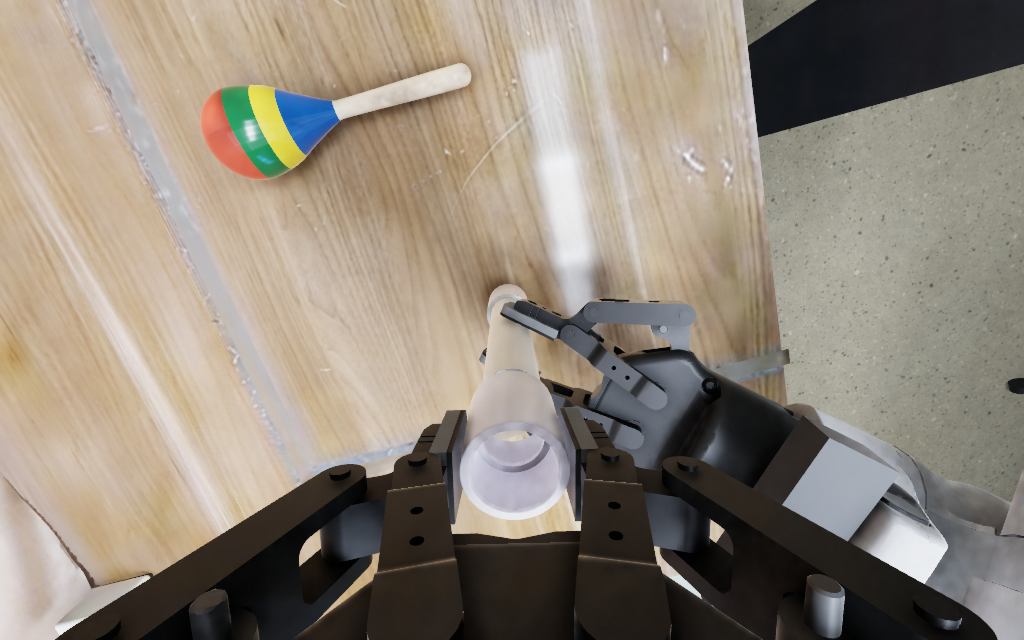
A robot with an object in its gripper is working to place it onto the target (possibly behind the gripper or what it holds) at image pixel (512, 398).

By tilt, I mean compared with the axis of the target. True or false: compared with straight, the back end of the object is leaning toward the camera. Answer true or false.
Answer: true
